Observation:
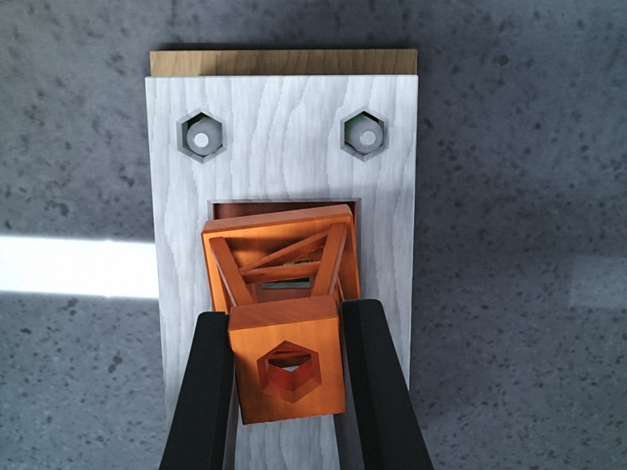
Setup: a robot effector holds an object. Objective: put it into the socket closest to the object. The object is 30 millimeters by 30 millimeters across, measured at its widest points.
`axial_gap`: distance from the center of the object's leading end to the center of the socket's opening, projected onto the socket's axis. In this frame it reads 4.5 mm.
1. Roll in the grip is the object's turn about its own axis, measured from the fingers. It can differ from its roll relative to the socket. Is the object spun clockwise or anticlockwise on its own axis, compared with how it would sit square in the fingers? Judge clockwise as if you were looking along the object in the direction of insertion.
anticlockwise
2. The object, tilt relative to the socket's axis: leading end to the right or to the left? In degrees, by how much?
left, 1 degree
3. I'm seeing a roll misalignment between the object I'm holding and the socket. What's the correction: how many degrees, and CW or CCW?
6° CW
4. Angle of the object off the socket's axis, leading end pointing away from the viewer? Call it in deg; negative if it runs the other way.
-3
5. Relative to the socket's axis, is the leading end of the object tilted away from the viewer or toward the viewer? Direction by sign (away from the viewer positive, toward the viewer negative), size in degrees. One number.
-3
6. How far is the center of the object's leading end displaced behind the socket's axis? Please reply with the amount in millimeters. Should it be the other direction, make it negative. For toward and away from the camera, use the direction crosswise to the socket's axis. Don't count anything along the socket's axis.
0
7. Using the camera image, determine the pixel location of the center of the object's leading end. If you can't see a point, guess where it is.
(285, 279)
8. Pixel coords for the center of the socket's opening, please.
(285, 272)
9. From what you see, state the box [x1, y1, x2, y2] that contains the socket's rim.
[209, 199, 359, 342]
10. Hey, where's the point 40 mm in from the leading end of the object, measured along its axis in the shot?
(289, 369)
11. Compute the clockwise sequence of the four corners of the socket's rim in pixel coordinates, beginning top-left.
(209, 201), (359, 199), (357, 339), (215, 342)
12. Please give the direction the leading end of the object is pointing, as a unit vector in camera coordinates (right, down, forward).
[-0.06, -0.29, 0.95]
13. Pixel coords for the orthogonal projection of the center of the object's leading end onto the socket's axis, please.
(285, 278)
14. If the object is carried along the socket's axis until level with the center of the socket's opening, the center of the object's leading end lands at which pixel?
(285, 272)
